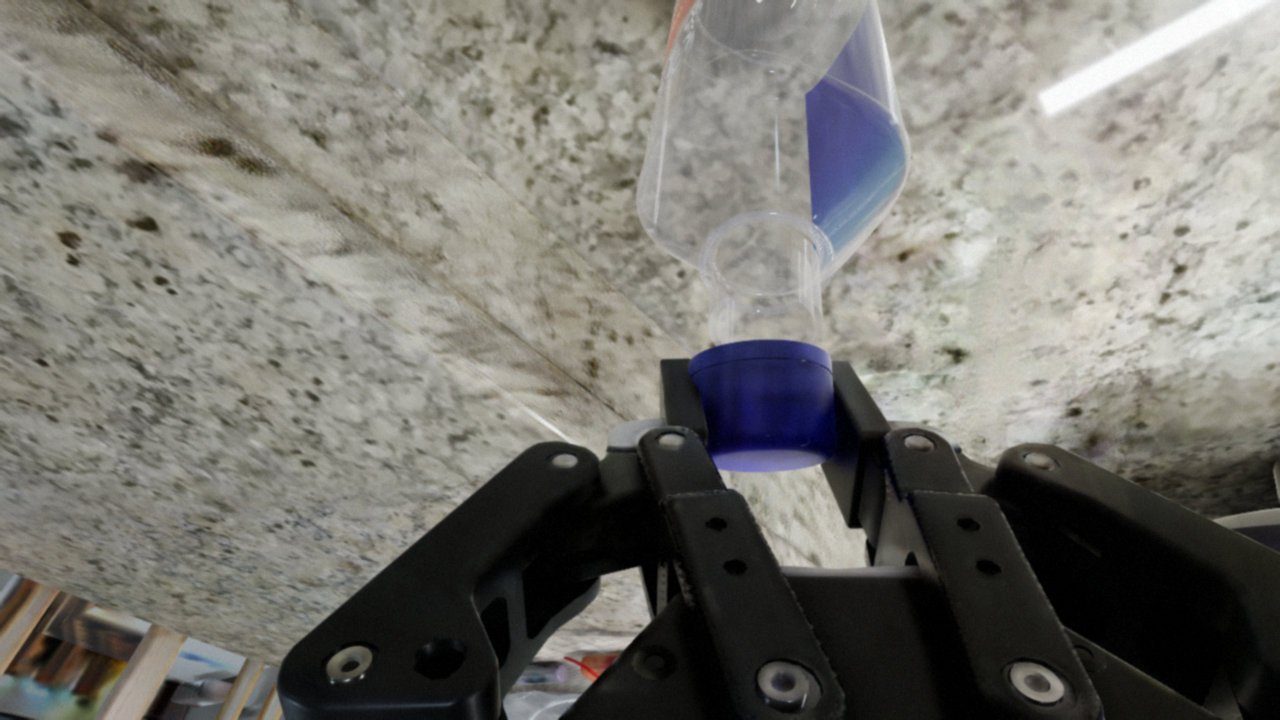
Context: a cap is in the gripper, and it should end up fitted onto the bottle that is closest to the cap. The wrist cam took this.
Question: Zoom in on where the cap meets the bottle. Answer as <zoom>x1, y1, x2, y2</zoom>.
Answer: <zoom>610, 200, 900, 490</zoom>
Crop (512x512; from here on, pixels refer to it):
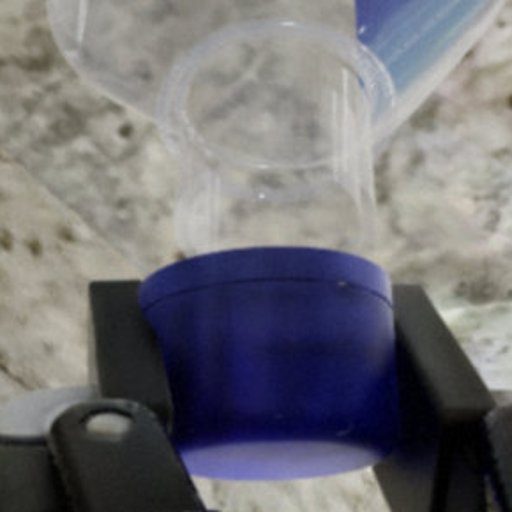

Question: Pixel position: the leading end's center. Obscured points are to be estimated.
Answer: [261, 288]

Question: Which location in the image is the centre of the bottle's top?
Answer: [273, 227]

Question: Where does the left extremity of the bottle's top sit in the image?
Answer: [171, 226]

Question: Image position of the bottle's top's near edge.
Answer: [274, 152]

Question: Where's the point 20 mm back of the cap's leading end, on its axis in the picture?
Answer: [270, 446]

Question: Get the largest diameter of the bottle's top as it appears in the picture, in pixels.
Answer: 202 px

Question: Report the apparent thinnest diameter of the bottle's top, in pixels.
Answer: 138 px

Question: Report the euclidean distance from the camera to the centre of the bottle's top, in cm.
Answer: 16.3 cm

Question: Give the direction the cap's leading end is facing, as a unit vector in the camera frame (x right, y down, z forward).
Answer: [0.00, -0.95, 0.33]

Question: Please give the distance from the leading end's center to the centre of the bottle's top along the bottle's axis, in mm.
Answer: 6.3 mm

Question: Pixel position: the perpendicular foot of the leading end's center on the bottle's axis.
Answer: [272, 263]

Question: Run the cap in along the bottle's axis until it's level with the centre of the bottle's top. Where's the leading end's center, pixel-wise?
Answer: [262, 252]

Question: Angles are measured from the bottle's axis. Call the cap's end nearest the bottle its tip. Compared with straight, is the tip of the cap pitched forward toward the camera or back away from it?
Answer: The tip is pitched forward toward the camera.

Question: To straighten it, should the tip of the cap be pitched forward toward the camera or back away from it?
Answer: The tip should be pitched back away from the camera.

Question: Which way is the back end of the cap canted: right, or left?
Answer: It's canted right.

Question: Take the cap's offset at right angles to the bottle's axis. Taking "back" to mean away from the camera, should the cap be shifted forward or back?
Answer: forward

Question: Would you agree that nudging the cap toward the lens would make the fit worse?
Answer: No
